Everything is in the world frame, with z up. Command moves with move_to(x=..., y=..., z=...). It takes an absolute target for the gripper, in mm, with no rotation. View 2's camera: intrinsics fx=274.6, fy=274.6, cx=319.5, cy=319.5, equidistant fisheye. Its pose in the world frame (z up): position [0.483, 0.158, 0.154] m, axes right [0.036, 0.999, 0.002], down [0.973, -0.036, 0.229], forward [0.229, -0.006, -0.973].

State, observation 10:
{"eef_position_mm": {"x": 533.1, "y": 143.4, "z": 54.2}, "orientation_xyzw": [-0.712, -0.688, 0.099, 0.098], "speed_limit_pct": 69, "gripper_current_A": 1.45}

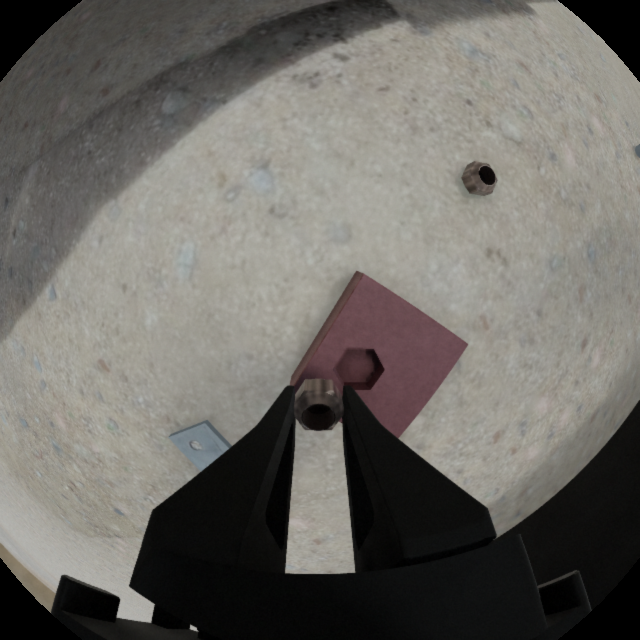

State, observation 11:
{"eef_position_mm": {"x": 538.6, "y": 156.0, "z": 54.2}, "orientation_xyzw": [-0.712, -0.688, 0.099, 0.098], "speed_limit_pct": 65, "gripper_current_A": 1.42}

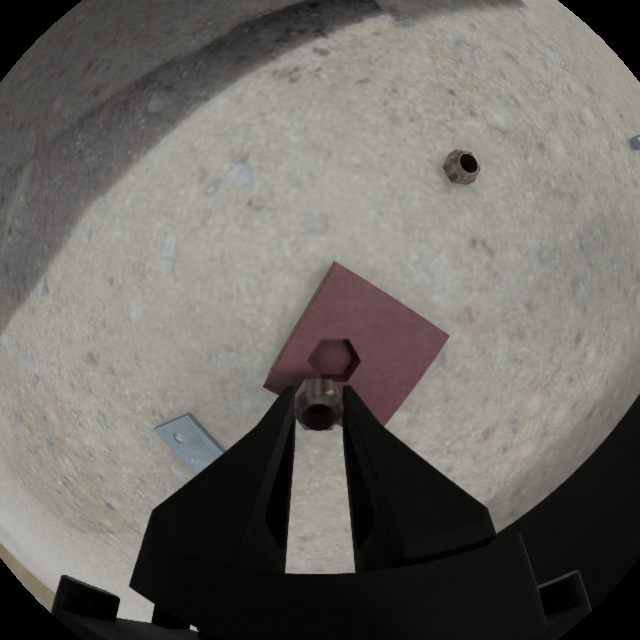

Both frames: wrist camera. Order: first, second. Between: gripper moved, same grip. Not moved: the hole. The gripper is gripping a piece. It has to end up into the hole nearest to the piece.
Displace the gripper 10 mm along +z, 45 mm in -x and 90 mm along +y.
move_to(x=493.6, y=246.0, z=64.2)
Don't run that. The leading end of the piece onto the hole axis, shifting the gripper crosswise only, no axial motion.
move_to(x=531.3, y=164.2, z=54.2)
